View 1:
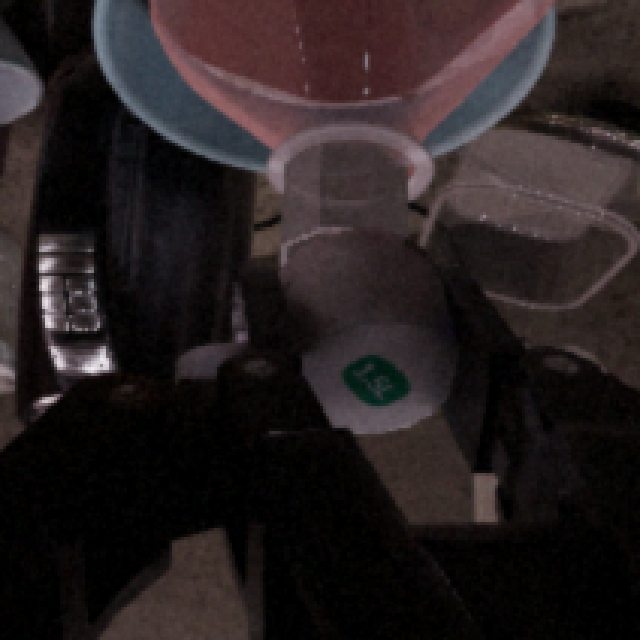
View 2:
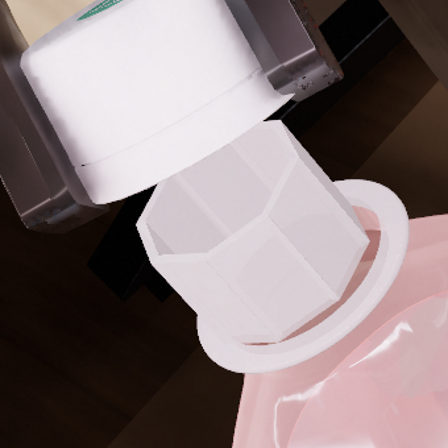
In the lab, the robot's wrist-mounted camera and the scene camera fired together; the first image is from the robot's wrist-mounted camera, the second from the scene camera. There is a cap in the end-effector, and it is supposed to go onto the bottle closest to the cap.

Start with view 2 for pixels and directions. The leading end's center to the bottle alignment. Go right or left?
Left
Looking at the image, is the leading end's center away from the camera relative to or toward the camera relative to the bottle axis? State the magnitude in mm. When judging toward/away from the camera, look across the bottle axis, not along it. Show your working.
View 2: leading end at [197, 143], bottle at [215, 191]
View 1: leading end at [354, 292], bottle at [342, 258]
Let g be the gap along the axis, d the offset away from view 2's camera, and s the offset to the right in view 2
s ≈ 2.4 mm
In view 2 it looks 6.4 mm out along the axis: 0.84 g + 0.54 d = 6.4
In view 1 it looks 6.4 mm out along the axis: 0.89 g - 0.45 d - 0.04 s = 6.4
Solving: g = 7.4 mm, d = 0.3 mm
Answer: Away, 0.3 mm
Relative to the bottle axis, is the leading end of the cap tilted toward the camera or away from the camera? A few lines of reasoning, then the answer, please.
If it were straight, the cap would be seen about 58° from end-on
It's seen about 80° from end-on
Its tail end leans 80 - 58 = 22° away from the camera, so its leading end points toward the camera
Answer: Toward
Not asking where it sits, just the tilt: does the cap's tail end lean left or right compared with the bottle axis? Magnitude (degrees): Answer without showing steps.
Right, 11 deg
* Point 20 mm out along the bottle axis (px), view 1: [341, 357]
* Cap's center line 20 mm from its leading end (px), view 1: [373, 372]
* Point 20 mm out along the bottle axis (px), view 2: [129, 93]
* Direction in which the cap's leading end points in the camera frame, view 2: [0.52, 0.83, 0.19]
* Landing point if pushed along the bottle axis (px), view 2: [228, 178]
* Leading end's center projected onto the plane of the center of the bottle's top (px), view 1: [354, 257]
